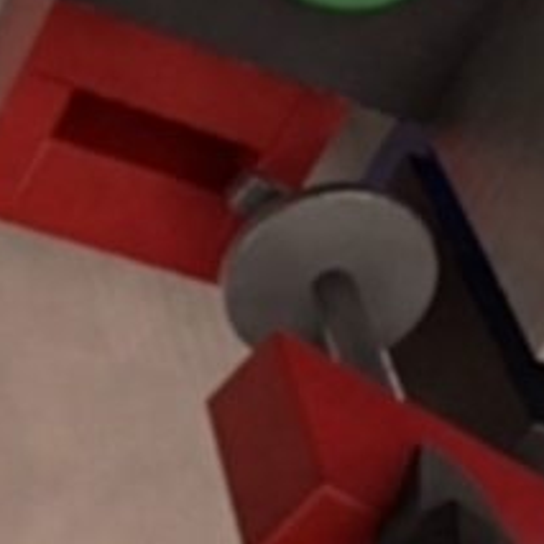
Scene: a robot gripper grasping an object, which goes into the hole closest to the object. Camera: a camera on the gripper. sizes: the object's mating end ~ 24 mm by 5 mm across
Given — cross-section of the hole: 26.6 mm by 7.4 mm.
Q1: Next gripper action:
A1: Turn the object 13 degrees counterclockwise, as seen from its back end. Move the object 14.8 mm left and 7.0 mm to the near side. Then push it straight in.

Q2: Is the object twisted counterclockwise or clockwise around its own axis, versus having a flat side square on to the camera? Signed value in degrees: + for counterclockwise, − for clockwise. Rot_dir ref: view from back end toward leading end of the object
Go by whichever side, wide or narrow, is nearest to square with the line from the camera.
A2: 32
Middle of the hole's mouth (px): (159, 145)
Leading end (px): (306, 214)
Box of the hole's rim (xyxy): [50, 88, 265, 199]
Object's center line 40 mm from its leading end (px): (382, 422)
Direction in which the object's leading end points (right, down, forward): [-0.24, -0.56, 0.79]
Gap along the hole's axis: 14.5 mm
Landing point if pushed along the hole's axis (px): (283, 152)
